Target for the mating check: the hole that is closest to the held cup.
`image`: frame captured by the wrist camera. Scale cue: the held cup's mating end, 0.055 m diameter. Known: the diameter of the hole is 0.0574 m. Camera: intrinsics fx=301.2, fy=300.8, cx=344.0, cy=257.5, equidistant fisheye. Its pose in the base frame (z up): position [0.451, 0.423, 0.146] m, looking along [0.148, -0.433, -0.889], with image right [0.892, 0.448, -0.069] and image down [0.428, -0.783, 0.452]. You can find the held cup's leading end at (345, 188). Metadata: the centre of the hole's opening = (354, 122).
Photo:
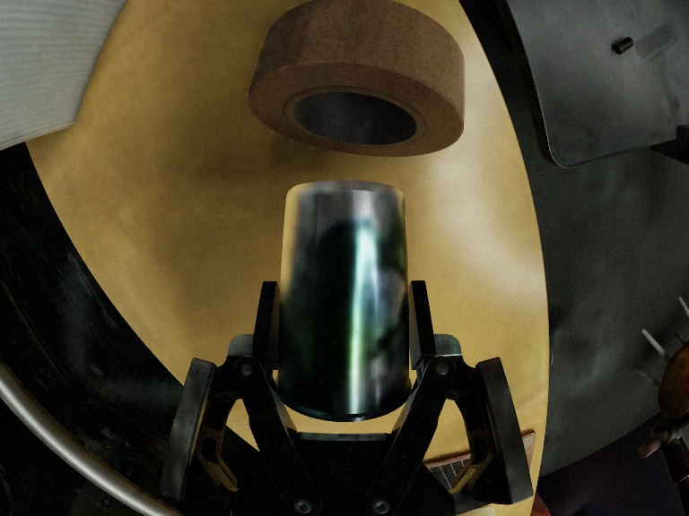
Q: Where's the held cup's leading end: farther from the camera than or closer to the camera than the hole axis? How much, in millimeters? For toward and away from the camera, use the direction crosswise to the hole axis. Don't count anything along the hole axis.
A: 0.2 mm farther
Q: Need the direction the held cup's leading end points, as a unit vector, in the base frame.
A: [-0.43, 0.82, -0.38]
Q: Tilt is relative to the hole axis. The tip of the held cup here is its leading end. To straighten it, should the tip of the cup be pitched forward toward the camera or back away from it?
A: The tip should be pitched back away from the camera.
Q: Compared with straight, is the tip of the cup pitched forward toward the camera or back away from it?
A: The tip is pitched forward toward the camera.
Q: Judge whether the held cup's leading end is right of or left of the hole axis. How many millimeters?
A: 0.6 mm right
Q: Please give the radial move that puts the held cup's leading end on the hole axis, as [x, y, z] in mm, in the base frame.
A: [-0.6, -0.1, 0.2]
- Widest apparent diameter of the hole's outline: 125 px
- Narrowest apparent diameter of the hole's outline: 50 px
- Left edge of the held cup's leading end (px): (291, 188)
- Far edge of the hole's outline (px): (351, 143)
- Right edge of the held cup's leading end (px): (399, 190)
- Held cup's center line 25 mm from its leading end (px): (344, 245)
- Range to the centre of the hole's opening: 14.3 cm
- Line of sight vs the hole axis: 66.2°
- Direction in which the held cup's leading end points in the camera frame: [0.01, -1.00, -0.08]
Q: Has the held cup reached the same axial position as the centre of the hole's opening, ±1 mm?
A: No
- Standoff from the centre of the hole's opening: 31.8 mm
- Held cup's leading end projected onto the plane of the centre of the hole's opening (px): (355, 123)
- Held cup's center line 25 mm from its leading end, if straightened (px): (337, 244)
